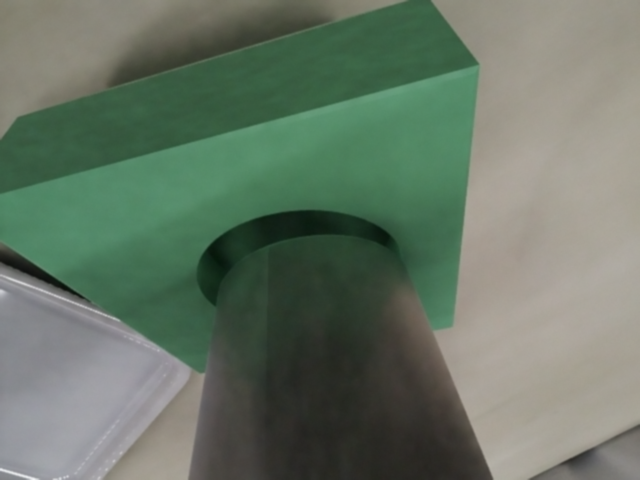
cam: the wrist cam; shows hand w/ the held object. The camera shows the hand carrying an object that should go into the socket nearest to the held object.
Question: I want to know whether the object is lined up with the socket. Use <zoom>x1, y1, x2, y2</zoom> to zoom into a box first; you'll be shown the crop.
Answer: <zoom>80, 110, 450, 480</zoom>
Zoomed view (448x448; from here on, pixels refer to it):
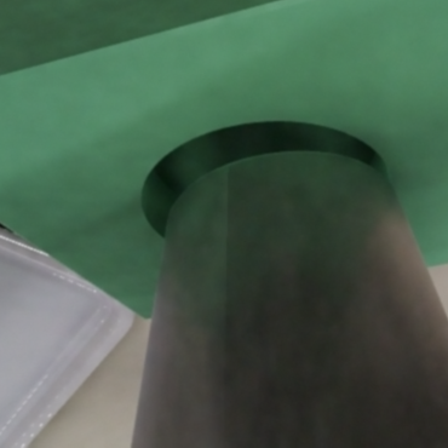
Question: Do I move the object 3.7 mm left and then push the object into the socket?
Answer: No. Swing the object's tail end 3 degrees to the near side, pivoting on its leading end. Then make that move, and push it straight in.
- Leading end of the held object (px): (283, 214)
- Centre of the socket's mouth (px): (269, 206)
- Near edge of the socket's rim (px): (260, 121)
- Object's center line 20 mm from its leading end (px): (291, 285)
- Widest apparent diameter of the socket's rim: 251 px
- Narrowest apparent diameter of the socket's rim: 140 px
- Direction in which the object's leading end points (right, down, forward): [-0.11, -0.80, 0.59]
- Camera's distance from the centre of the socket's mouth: 12.6 cm
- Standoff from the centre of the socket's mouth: 3.1 mm
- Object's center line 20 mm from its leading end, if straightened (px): (290, 283)
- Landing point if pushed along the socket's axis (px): (282, 205)
